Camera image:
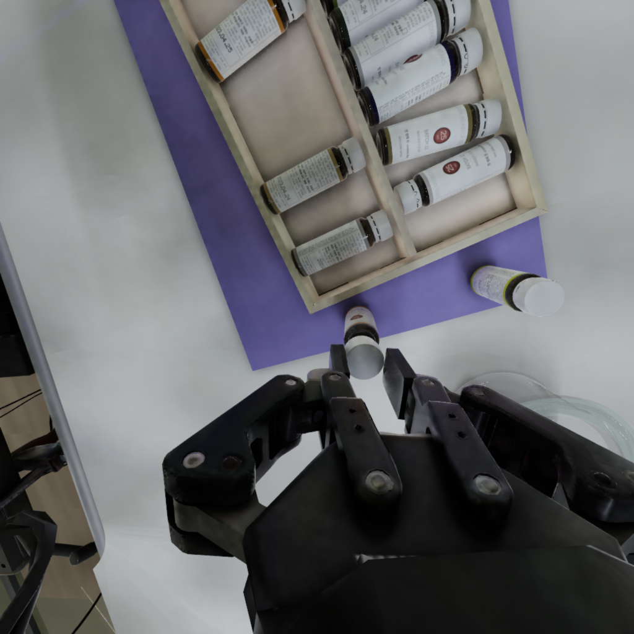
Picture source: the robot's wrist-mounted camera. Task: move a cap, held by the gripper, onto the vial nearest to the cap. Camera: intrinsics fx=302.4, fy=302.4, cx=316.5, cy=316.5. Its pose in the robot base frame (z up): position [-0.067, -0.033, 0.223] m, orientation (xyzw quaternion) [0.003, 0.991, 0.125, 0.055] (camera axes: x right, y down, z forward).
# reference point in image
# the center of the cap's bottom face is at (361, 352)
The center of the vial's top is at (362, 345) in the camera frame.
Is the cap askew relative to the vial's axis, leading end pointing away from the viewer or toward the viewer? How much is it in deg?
toward, 3°
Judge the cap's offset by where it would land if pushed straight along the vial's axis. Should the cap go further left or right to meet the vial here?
right
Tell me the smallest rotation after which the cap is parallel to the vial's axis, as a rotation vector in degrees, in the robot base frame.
[2, 6, 0]
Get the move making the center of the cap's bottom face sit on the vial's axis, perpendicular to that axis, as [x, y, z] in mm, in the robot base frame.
[-1.4, 3.7, 0.0]
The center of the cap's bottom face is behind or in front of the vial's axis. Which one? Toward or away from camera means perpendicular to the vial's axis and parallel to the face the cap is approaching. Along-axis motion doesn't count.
in front
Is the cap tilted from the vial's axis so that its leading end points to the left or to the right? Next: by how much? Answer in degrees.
left, 6°
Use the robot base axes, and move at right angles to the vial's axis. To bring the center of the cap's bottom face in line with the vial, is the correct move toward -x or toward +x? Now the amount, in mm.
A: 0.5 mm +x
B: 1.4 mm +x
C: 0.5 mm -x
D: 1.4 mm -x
D
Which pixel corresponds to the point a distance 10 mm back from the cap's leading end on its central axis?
(363, 359)
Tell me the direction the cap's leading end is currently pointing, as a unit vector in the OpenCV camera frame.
[0.01, -0.28, 0.96]
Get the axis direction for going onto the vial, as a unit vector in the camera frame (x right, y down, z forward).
[0.11, -0.25, 0.96]
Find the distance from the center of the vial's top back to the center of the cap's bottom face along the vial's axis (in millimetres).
21.8 mm
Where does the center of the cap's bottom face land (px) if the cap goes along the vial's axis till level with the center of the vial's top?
(359, 340)
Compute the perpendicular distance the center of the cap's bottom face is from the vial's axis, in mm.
3.9 mm
